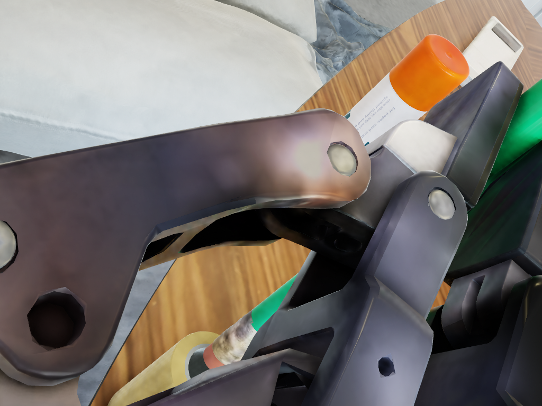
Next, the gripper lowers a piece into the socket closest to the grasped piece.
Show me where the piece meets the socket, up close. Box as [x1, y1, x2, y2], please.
[170, 296, 280, 406]
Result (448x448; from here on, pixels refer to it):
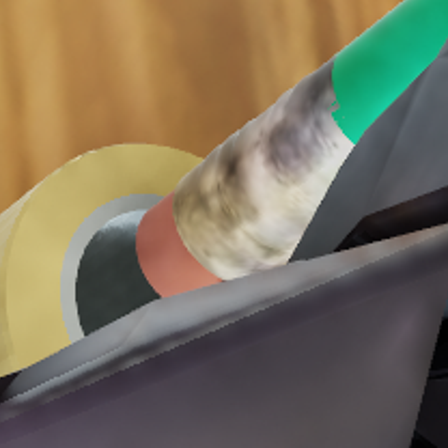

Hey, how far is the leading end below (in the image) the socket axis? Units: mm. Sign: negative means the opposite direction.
-2.3

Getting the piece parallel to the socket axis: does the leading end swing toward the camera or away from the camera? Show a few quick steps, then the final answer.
Leading end at [178, 262]
30 mm back along its center line: [416, 73]
If it were straight, that would be at [389, 114]
The difference has a component of 48.5 px away from the camera
At about 11.35 px/mm, that's 48.5 / 11.35 = 4.3 mm
Its rear end leans asin(4.3 / 30) = 8° that way, so its leading end points toward the camera
So: away

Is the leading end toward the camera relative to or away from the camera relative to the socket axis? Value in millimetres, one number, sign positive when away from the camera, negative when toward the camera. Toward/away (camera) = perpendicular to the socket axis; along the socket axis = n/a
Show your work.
Leading end at [178, 262], socket at [165, 309]
Gap along the axis ≈ 1.1 mm
Pushed straight in, it lands at [170, 267]
Its miss has a component of 27.2 px away from the camera
Scale that way ≈ 11.4 px/mm
Offset = 27.2 / 11.4 = 2.4 mm
So: 2.4

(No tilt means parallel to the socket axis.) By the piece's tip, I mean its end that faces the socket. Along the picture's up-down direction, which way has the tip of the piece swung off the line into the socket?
Downward

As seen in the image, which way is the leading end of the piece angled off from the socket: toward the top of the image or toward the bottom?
bottom

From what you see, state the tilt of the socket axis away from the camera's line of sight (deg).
33°

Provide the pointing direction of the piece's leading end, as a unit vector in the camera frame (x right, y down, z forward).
[-0.60, 0.57, 0.56]
